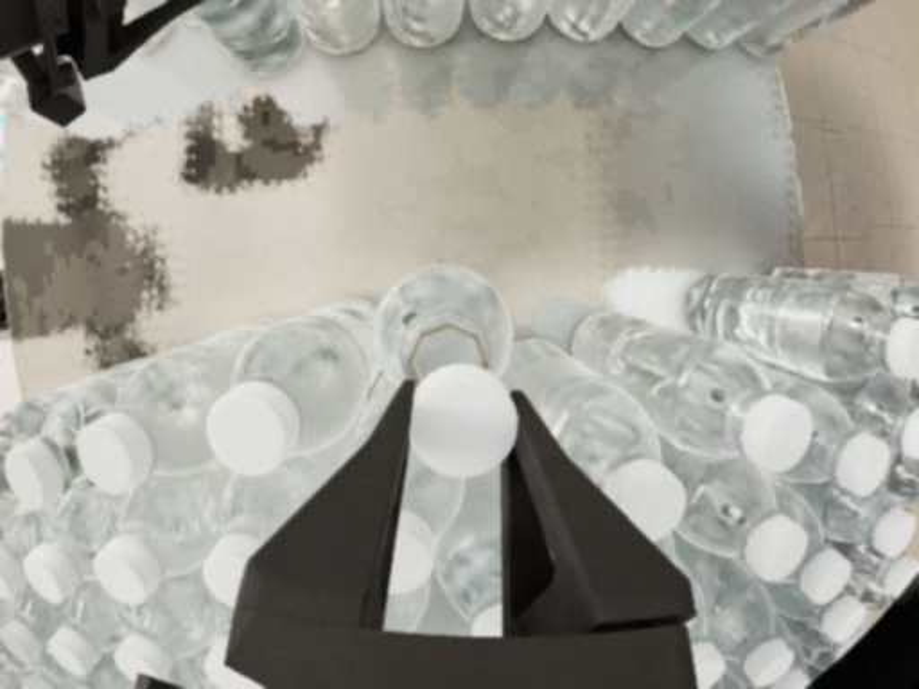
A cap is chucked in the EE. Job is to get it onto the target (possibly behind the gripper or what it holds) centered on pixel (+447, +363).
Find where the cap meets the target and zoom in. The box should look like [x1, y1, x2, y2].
[320, 270, 570, 520]
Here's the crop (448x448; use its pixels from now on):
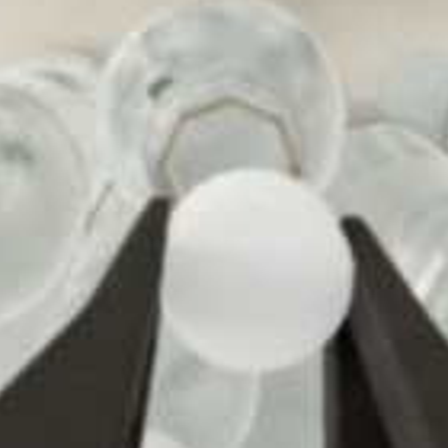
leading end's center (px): (251,257)
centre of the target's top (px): (228,168)
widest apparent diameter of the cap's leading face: 180 px
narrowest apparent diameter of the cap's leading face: 171 px
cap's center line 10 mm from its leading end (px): (256,275)
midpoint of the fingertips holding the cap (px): (252,231)
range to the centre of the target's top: 13.1 cm
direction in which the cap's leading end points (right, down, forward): [-0.07, -0.13, 0.99]
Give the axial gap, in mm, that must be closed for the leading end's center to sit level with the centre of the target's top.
Hard to tell when looking along the axis: roughly 0 to 10 mm. A look from the side would help.
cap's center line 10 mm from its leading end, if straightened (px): (255,278)
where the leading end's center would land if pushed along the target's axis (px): (249,248)
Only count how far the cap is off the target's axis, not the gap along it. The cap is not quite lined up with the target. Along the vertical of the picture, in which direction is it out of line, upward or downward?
Downward
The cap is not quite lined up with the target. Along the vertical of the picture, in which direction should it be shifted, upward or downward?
Upward
